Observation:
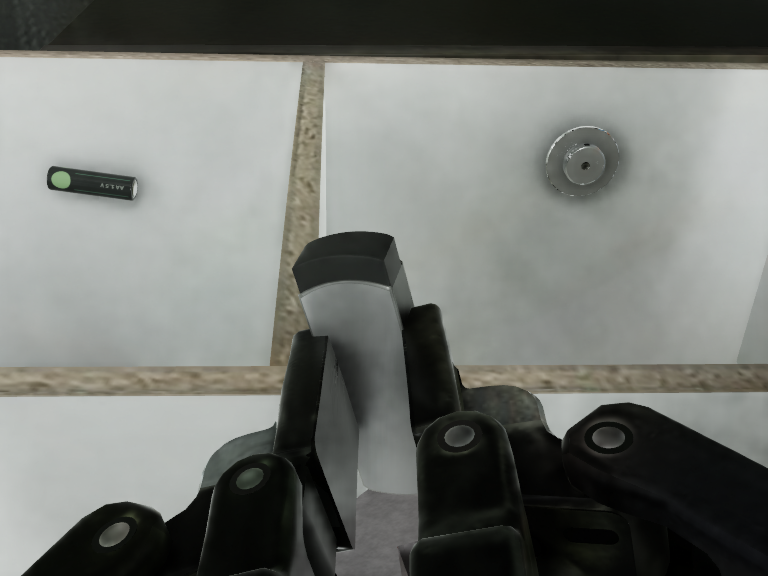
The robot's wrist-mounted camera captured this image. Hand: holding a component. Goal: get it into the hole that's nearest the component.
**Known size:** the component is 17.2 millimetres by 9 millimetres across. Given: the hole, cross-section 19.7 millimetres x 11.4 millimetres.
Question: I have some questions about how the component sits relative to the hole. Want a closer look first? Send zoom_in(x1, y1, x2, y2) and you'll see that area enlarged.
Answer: zoom_in(190, 156, 610, 576)
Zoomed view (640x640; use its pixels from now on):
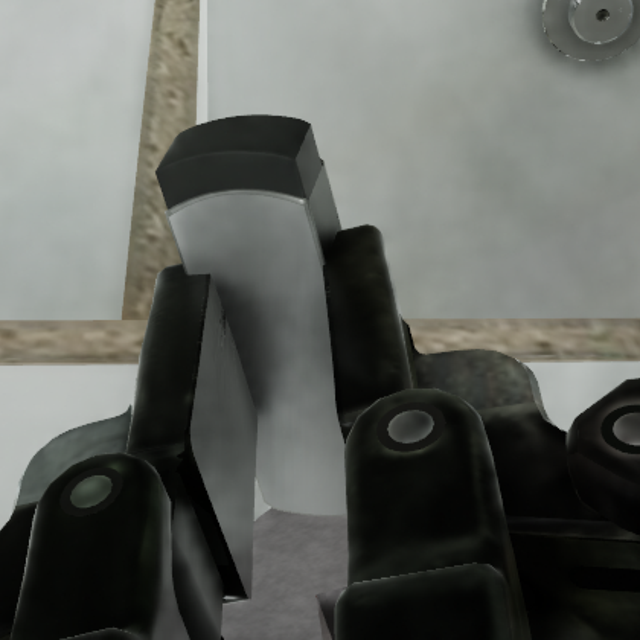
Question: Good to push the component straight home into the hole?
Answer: Not yet. Roll the component 19.3° anticlockwise, as seen from its rear end. Move the component 1.6 mm to the right and 2.0 mm away from the viewer. Then push it straight in.
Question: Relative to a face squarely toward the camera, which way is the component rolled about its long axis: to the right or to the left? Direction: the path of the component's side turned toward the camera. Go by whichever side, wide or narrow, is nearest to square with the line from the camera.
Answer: Left
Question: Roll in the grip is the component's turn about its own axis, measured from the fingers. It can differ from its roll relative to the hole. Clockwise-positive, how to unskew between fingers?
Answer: -14.4°
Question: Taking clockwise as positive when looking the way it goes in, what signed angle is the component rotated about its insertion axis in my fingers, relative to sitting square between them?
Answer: 14.4°
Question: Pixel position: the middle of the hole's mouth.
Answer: [386, 607]
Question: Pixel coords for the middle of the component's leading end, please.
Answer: [337, 492]
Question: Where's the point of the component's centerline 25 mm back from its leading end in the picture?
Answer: [292, 345]
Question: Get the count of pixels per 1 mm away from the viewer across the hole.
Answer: 5.4
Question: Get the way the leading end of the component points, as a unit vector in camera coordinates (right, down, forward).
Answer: [0.24, 0.84, 0.50]
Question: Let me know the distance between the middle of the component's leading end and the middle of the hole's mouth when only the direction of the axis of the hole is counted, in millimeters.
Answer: 25.7
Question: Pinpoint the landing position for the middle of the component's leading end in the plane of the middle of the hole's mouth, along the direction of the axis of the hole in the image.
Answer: [379, 621]
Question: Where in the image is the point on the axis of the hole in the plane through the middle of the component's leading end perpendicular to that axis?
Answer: [345, 479]
